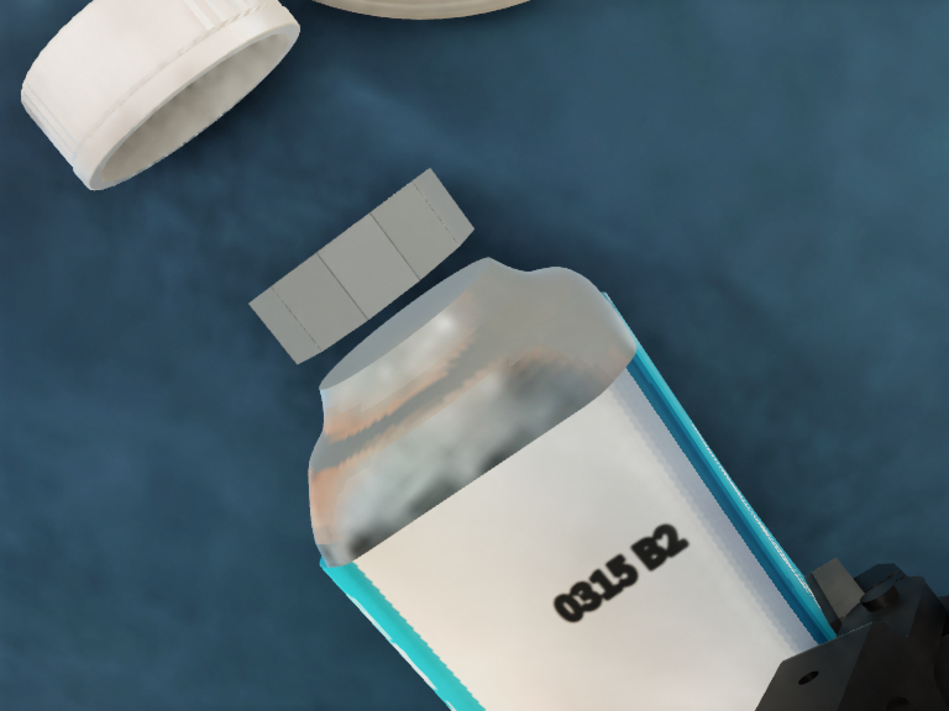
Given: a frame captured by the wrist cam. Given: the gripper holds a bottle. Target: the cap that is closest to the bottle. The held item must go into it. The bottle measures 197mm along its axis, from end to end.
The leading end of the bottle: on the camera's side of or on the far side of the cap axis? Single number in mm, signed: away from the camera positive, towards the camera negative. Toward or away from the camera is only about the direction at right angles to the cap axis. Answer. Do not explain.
-6.5

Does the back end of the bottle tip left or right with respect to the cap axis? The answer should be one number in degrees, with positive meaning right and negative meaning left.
-1

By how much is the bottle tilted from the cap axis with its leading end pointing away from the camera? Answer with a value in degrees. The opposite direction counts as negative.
1

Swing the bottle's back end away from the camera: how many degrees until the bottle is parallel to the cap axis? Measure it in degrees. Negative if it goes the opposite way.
1

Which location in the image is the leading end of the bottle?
[338, 234]

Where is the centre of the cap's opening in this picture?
[197, 108]

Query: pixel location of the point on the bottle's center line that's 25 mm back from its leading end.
[439, 365]

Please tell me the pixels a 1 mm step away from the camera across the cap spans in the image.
1.2

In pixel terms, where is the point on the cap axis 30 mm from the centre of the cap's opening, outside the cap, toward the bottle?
[326, 266]

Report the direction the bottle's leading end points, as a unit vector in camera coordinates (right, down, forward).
[-0.59, -0.78, -0.20]

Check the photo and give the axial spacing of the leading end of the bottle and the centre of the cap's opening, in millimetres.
27.2

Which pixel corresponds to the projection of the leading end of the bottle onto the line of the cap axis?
[315, 252]

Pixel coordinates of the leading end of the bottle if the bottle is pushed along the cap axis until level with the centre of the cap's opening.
[215, 83]
